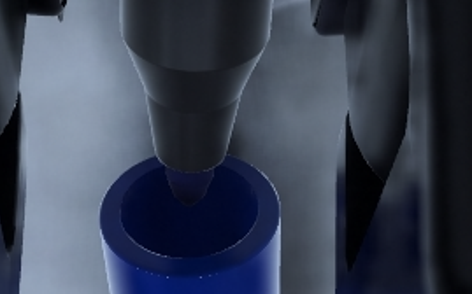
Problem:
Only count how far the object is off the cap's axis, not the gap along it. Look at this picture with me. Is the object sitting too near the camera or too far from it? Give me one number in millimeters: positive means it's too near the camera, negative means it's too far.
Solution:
-0.6 mm
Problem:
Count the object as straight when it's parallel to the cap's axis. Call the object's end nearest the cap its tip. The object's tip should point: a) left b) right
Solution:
b
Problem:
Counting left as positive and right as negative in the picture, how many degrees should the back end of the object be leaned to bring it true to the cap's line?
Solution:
5°
